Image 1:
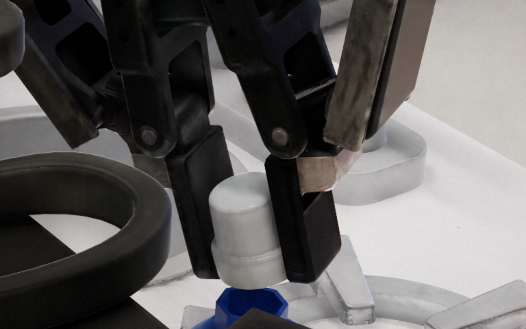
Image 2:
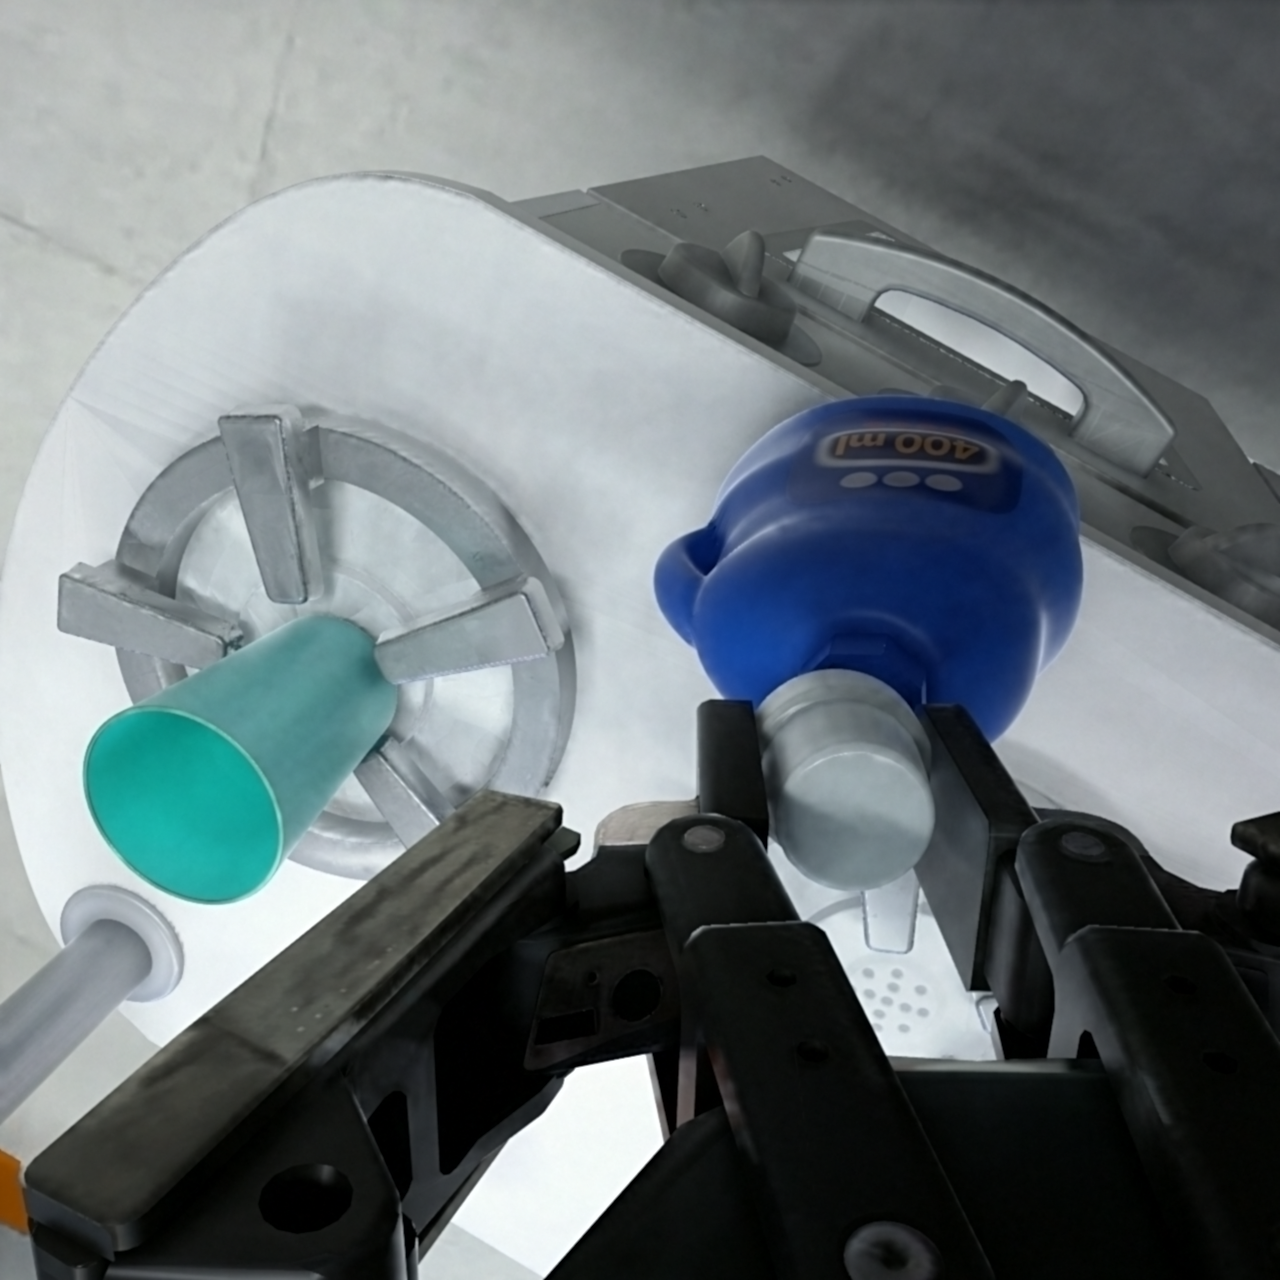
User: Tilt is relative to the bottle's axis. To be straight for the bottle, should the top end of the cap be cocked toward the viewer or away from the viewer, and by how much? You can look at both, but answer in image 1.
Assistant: Away from the viewer, 4°
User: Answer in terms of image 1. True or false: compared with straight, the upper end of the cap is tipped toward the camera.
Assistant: True
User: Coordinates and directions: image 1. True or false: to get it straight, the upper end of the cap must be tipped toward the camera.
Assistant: False
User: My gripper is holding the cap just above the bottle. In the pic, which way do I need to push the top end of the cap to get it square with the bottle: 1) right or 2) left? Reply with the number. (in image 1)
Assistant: 1
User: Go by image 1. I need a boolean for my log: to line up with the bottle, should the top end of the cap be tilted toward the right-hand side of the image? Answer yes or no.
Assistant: yes
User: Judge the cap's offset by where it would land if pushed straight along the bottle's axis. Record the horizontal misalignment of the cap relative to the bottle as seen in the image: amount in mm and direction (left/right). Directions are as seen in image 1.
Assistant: 2.2 mm right
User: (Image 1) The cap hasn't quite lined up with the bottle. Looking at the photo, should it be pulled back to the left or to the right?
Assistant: It should be pulled back to the left.
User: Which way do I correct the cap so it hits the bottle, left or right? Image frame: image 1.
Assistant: left
